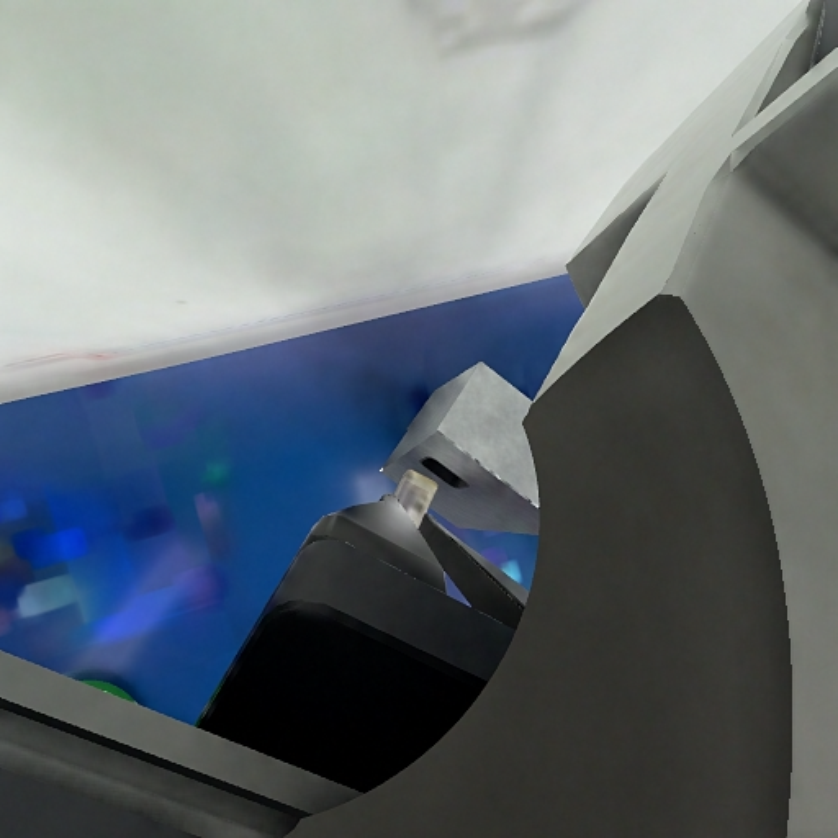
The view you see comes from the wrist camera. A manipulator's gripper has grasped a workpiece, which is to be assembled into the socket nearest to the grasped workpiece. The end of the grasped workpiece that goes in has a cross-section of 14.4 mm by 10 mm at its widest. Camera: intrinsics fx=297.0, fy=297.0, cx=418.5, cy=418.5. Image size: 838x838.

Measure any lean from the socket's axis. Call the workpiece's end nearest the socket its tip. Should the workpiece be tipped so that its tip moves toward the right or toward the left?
Its tip should move toward the right.
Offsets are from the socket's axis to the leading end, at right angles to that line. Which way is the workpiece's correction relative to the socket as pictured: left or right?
Right
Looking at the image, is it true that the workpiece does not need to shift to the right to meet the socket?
No
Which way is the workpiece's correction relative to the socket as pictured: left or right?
Right
